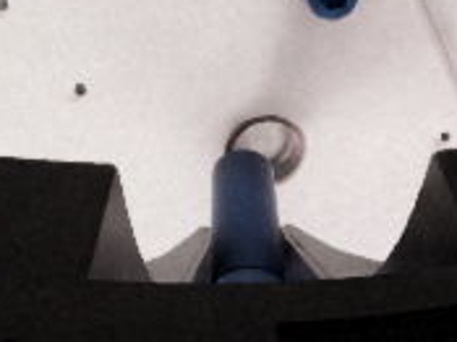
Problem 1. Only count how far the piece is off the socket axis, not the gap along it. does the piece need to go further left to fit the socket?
no
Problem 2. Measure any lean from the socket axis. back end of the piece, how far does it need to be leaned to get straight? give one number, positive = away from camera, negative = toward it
-3°
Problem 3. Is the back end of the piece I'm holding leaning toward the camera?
No.
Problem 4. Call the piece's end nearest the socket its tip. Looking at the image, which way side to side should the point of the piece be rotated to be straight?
Left
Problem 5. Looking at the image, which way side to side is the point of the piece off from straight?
Right
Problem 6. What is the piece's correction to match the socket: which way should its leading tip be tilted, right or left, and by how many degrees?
Left, 8 degrees
